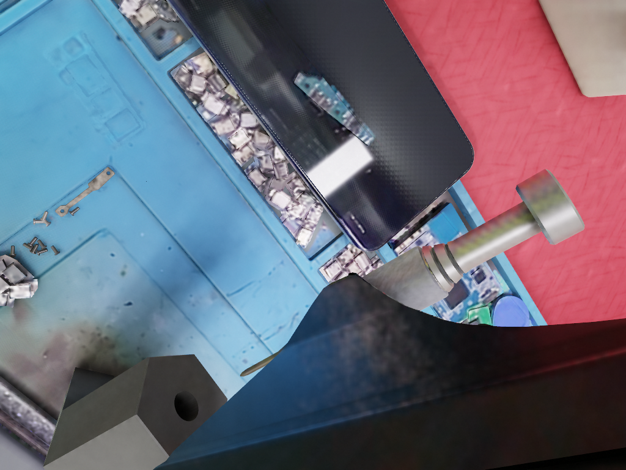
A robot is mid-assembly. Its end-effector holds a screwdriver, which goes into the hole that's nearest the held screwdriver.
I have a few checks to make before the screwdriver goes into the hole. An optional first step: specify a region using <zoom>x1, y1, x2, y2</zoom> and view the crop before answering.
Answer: <zoom>150, 310, 300, 460</zoom>
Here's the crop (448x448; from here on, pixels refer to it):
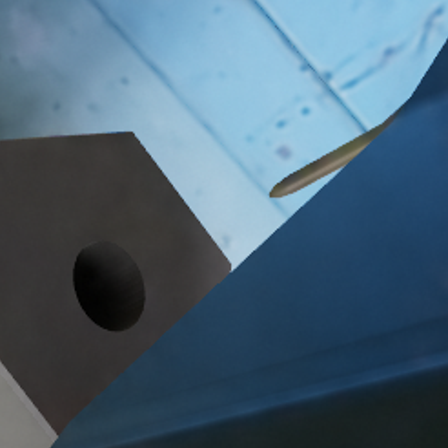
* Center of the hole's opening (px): (109, 285)
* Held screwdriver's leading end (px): (270, 195)
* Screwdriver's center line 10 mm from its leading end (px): (341, 156)

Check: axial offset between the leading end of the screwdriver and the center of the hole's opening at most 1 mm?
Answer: No
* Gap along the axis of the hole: 21.4 mm
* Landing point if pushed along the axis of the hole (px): (136, 268)

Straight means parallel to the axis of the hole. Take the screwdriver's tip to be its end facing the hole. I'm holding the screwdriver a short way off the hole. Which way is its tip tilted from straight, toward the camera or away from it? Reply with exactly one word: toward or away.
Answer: toward

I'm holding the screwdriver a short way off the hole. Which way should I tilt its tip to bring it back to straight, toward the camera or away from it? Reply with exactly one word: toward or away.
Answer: away

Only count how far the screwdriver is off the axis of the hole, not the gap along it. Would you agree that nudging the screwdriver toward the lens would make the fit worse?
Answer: No

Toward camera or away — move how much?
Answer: 4.8 mm toward the camera.
